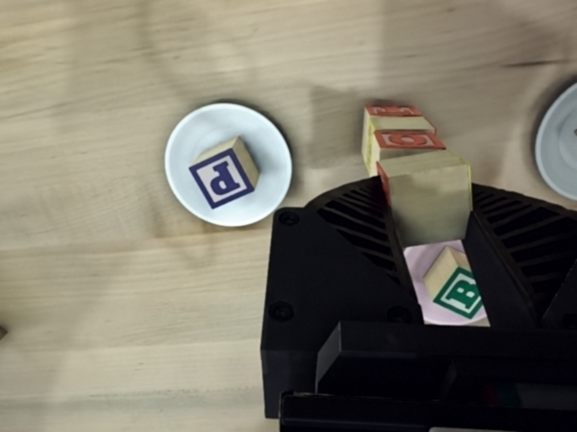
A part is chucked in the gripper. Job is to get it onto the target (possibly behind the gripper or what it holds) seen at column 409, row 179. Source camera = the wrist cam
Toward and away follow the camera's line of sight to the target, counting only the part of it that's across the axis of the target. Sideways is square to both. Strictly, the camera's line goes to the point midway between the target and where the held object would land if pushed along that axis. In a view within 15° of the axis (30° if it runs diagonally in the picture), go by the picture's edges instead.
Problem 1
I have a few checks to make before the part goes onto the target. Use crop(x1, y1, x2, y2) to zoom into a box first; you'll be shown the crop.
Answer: crop(350, 100, 480, 230)
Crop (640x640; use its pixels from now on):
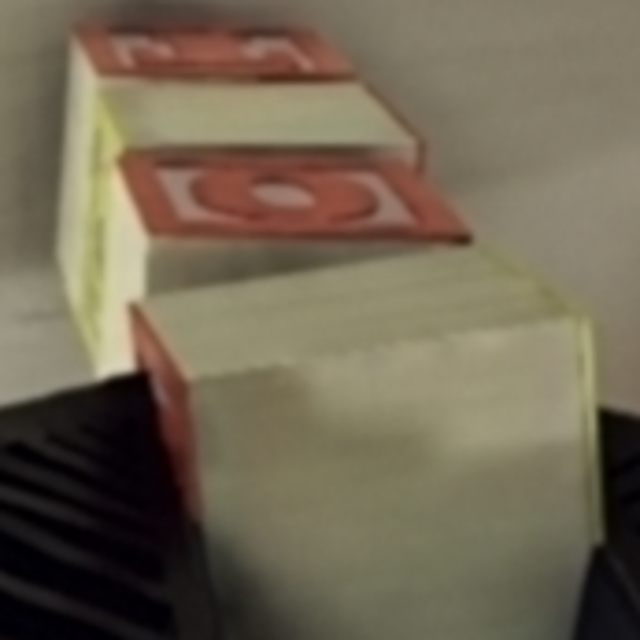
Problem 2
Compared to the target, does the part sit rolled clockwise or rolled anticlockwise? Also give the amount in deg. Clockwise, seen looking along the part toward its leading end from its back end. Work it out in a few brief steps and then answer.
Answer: Across its leading end, its midline runs from (145, 459) to (493, 405)
Matched to the target, that would run from (144, 429) to (493, 435)
So it's rolled about 10° anticlockwise
Answer: Anticlockwise, 10°
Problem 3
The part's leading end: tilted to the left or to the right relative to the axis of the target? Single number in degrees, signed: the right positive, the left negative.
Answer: -3
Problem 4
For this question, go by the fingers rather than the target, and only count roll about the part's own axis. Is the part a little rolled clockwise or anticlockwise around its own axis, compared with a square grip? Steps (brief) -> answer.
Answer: Across its leading end, its midline runs from (145, 459) to (493, 405)
Square in the fingers, that would run from (144, 426) to (492, 439)
So it's rolled about 11° anticlockwise
Answer: Anticlockwise
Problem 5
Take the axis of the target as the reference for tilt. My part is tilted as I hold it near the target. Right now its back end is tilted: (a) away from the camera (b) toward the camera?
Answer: b
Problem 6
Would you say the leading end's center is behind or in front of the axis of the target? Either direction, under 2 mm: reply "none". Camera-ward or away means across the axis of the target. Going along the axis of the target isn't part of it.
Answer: none
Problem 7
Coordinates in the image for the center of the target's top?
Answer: (293, 390)
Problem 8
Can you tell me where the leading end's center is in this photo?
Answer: (318, 432)
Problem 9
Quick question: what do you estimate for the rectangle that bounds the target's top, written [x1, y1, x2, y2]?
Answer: [120, 226, 477, 546]
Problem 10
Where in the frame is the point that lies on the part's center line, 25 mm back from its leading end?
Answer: (385, 516)
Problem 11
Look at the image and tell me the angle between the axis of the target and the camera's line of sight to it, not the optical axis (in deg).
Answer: 21°
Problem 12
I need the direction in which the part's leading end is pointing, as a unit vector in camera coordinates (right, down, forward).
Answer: [0.04, -0.31, 0.95]
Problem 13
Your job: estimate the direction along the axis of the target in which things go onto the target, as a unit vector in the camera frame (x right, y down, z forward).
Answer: [0.06, -0.39, 0.92]
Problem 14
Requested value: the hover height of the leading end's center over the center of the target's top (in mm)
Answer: 11.8 mm
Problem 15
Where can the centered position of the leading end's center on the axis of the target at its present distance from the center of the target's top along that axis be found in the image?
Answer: (317, 433)
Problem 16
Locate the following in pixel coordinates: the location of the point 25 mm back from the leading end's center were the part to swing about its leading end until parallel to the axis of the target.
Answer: (377, 541)
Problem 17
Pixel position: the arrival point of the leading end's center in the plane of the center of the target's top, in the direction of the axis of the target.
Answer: (294, 389)
